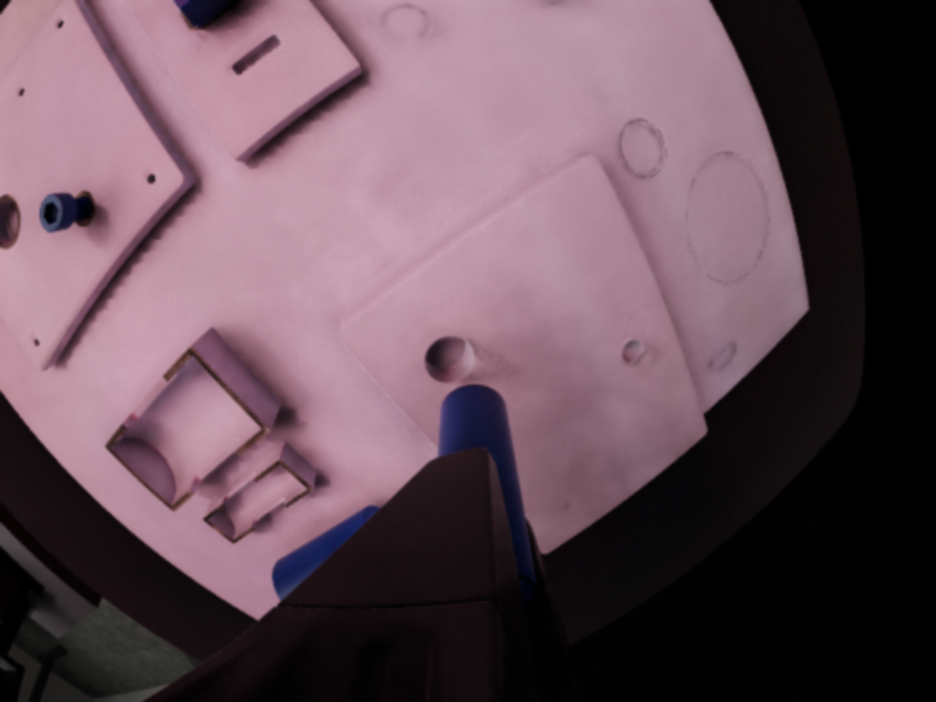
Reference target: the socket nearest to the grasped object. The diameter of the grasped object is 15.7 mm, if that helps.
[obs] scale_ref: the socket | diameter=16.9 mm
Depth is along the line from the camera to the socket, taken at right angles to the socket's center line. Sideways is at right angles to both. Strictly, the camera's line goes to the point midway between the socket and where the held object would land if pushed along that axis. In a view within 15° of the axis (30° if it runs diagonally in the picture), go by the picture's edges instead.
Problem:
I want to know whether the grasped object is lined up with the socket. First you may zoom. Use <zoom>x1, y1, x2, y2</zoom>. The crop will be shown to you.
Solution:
<zoom>330, 240, 540, 450</zoom>
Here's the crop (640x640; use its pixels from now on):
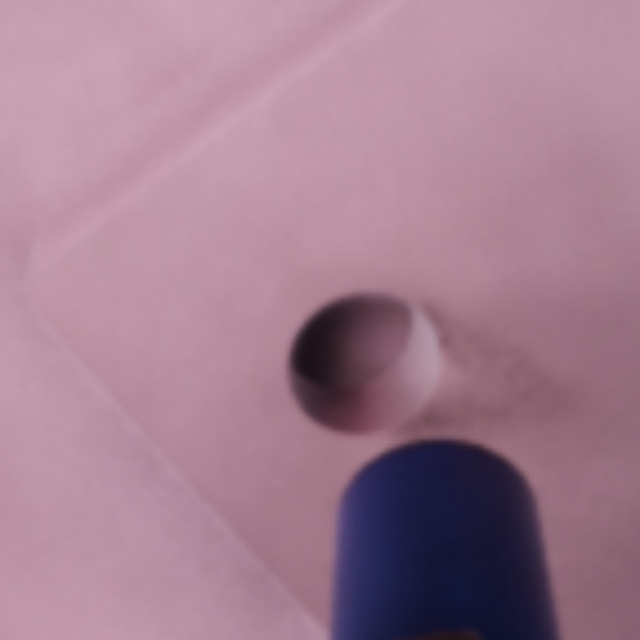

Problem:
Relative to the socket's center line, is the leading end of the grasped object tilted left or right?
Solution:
right

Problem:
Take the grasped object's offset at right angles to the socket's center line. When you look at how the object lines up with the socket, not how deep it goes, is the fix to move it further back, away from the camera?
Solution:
Yes

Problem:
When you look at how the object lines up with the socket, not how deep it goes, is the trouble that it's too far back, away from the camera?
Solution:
No

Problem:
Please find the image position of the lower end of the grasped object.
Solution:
(437, 521)

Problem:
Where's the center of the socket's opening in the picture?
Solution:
(364, 365)

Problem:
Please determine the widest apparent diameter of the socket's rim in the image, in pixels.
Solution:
152 px

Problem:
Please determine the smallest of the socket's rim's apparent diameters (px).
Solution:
137 px

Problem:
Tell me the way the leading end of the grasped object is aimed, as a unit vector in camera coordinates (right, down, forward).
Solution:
[-0.02, -0.45, 0.90]

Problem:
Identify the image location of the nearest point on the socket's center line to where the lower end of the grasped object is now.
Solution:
(465, 570)

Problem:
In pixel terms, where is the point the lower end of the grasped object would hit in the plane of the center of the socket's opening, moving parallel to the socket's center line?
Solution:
(343, 326)
